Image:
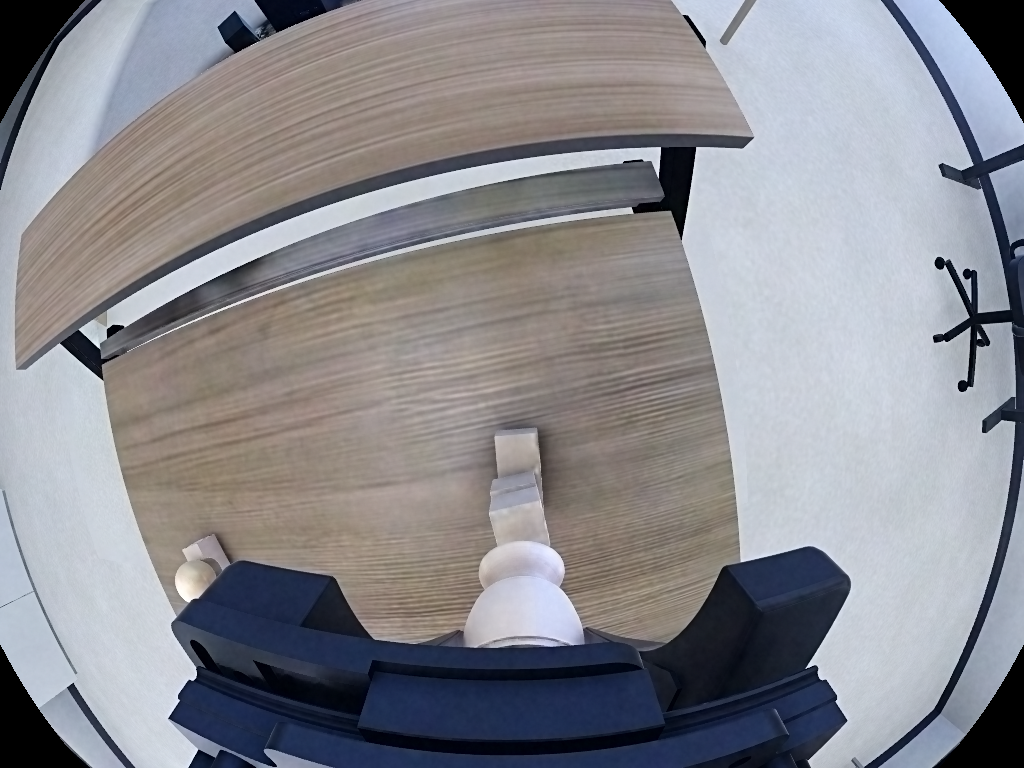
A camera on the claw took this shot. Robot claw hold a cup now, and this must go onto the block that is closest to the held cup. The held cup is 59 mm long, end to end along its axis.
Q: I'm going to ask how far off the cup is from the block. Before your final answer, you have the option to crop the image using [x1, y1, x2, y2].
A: [410, 430, 670, 690]
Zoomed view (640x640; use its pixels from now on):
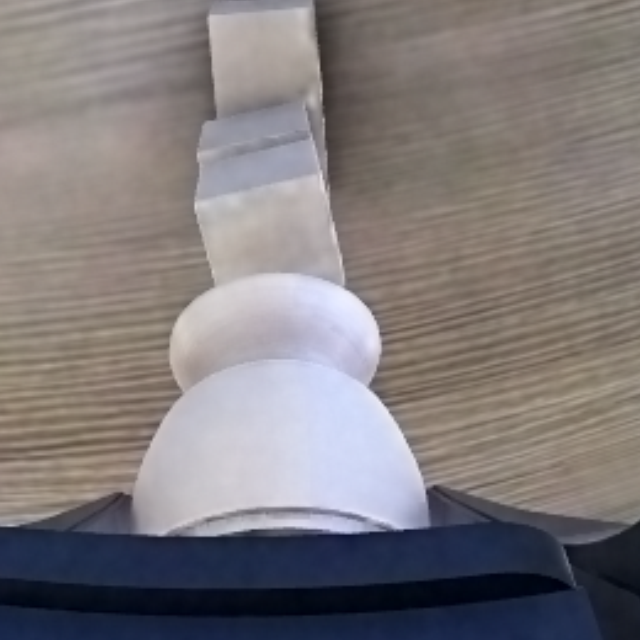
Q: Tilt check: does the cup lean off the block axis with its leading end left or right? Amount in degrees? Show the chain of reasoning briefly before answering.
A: Leading end at [275, 348]
30 mm back along its center line: [278, 464]
If it were straight, that would be at [279, 431]
The difference has a component of 2.8 px left
At about 5.93 px/mm, that's 2.8 / 5.93 = 0.5 mm
Its back end leans asin(0.5 / 30) = 1° that way, so its leading end points right
Answer: 1° right
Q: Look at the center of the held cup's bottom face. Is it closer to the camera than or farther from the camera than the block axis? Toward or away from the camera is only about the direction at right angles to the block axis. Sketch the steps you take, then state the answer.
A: Leading end at [275, 348], block at [270, 248]
Gap along the axis ≈ 34.3 mm
Pushed straight on, it lands at [271, 277]
Its miss has a component of 29.2 px farther from the camera
Scale that way ≈ 3.94 px/mm
Offset = 29.2 / 3.94 = 7.4 mm
Answer: farther
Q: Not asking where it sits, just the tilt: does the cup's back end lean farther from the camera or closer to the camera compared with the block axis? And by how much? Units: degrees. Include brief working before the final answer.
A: If it were straight, the cup would be seen about 29° from end-on
It's seen about 44° from end-on
Its back end leans 44 - 29 = 15° farther from the camera, so its leading end points closer to the camera
Answer: 15° farther
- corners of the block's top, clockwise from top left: [191, 203], [319, 174], [348, 289], [224, 317]
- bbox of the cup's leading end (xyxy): [170, 271, 379, 416]
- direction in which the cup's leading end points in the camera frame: [0.00, -0.29, 0.96]
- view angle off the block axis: 23°
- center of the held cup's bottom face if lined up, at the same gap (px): [274, 316]
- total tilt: 15°
